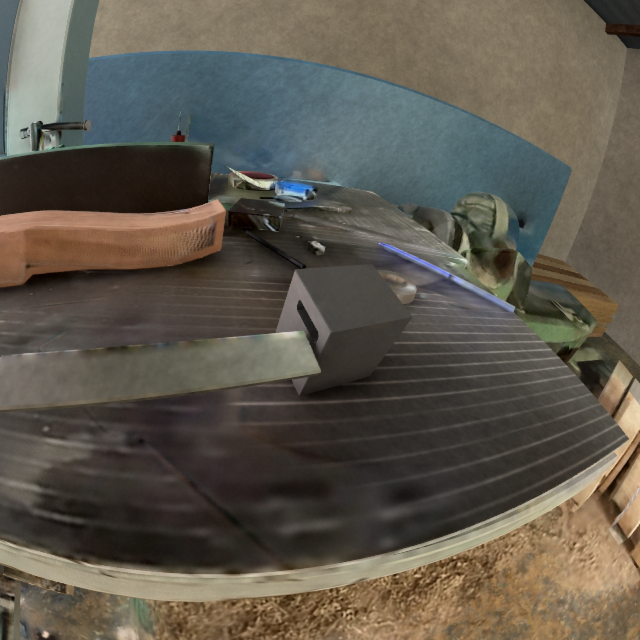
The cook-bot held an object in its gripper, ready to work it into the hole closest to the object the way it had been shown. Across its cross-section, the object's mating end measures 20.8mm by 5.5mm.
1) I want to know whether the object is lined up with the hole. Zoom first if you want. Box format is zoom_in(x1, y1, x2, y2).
zoom_in(110, 280, 340, 510)
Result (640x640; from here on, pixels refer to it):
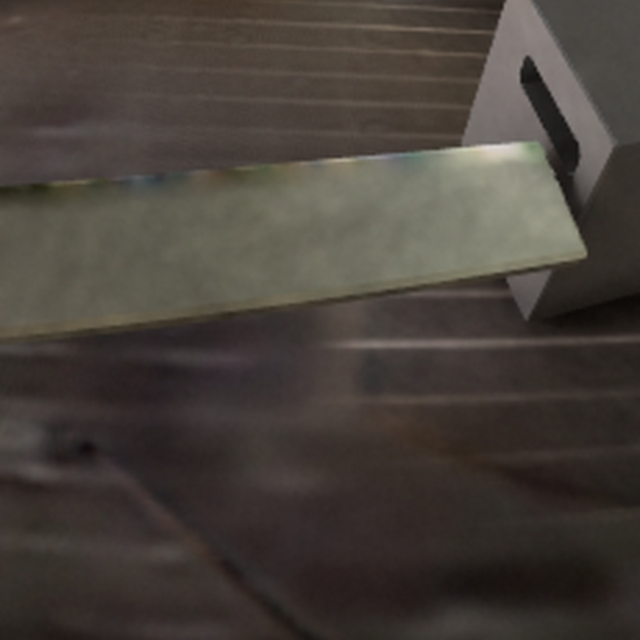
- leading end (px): (564, 202)
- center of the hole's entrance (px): (548, 113)
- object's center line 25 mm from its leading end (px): (415, 224)
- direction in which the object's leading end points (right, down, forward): [0.85, -0.09, 0.52]
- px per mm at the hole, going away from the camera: 2.9
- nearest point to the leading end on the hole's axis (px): (540, 114)
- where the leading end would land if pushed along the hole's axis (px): (571, 200)
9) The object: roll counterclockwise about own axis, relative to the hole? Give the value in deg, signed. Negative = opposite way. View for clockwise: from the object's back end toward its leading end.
-11.5
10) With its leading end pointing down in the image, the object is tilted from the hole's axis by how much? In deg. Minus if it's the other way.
2.9
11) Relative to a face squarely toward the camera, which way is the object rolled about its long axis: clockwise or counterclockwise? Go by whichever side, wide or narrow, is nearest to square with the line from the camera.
counterclockwise
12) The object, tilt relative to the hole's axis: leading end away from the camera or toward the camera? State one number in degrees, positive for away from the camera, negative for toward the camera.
2.2
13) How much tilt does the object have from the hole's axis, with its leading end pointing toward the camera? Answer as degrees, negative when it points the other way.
-2.2
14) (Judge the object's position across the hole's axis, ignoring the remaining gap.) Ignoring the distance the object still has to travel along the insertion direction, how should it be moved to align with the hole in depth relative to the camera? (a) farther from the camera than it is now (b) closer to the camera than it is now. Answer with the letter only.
a
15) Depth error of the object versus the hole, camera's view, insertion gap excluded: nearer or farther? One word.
nearer
